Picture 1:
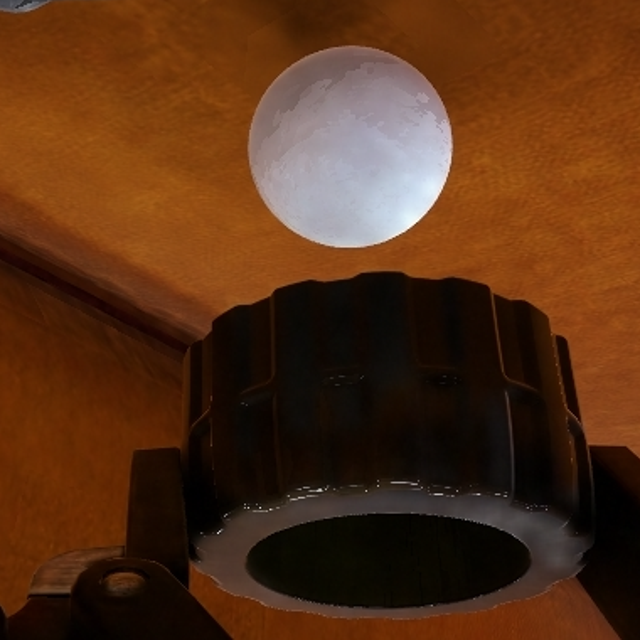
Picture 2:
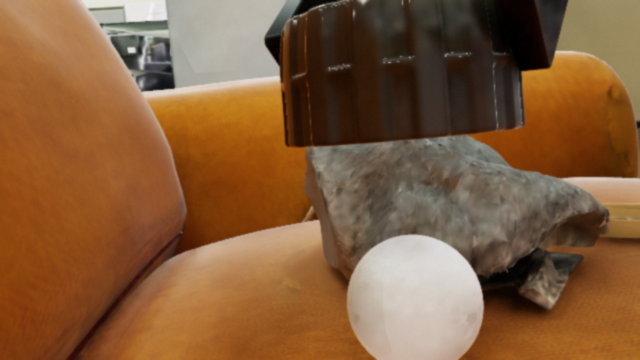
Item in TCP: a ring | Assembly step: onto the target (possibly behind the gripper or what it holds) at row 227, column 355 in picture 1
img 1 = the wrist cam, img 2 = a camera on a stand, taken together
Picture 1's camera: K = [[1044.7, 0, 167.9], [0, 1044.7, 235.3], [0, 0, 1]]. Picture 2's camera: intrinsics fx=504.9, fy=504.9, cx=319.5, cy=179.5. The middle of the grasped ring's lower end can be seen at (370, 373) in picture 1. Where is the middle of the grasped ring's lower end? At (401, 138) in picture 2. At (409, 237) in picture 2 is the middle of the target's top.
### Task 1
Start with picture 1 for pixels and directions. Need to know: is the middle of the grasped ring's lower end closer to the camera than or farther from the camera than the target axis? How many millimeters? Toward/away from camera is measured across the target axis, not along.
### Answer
farther, 2.6 mm
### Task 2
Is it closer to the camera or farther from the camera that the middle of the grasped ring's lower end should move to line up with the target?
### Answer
closer
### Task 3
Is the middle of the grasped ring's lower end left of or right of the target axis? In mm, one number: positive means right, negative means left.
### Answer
+0.4
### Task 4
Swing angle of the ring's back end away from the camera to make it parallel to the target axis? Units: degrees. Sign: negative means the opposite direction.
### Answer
+1
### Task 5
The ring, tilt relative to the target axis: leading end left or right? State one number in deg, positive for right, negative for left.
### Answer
0
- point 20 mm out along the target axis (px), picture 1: (363, 324)
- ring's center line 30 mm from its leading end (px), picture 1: (384, 554)
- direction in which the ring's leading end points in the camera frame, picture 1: [0.05, -0.81, 0.59]
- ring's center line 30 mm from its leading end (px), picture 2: (392, 23)
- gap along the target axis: 27.7 mm
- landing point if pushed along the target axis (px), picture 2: (407, 239)
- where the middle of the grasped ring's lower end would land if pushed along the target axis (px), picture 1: (358, 235)
